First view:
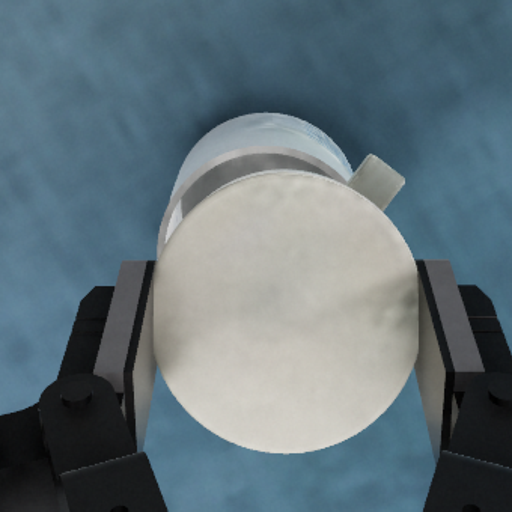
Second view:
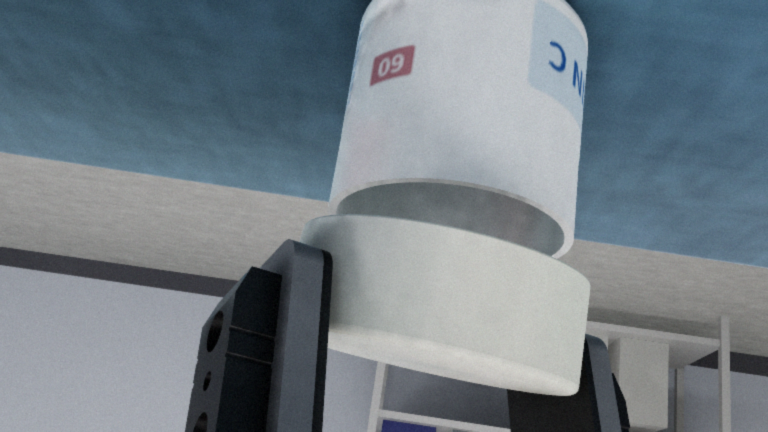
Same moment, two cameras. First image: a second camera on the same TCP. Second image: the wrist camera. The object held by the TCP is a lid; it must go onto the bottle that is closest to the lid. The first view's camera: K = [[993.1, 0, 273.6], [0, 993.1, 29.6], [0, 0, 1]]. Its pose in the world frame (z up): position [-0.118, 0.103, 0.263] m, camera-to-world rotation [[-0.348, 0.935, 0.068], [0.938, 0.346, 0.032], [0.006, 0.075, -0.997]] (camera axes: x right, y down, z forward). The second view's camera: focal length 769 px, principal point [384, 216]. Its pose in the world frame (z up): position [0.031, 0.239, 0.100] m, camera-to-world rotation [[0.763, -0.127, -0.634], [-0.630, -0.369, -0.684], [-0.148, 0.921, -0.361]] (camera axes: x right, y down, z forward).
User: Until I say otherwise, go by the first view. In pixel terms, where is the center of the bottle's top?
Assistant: [265, 252]
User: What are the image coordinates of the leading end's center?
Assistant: [284, 293]
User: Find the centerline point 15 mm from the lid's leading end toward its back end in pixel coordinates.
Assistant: [285, 308]
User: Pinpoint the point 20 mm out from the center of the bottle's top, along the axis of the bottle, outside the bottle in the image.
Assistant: [265, 281]
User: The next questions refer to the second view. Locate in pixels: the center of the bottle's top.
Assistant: [448, 230]
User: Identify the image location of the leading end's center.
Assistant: [444, 260]
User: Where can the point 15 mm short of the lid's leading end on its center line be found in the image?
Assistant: [427, 340]
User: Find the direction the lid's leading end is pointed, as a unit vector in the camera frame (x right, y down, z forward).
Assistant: [0.22, -0.95, 0.24]
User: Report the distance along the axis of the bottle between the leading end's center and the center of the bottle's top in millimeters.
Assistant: 8.7 mm
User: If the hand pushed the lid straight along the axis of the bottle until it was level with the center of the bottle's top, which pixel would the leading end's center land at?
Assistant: [449, 216]
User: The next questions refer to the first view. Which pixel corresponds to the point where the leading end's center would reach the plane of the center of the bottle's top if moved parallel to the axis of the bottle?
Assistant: [283, 280]
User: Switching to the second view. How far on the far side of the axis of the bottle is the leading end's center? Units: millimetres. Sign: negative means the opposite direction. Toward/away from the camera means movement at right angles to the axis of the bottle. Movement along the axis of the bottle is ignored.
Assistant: -7.5
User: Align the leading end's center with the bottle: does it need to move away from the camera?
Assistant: Yes
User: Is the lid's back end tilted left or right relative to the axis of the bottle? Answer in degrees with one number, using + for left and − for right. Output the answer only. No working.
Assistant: +4
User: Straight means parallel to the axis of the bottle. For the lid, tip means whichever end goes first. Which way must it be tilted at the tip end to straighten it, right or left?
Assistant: left
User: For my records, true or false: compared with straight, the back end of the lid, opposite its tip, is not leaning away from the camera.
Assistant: False
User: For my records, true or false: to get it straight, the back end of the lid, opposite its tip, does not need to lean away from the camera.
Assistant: True
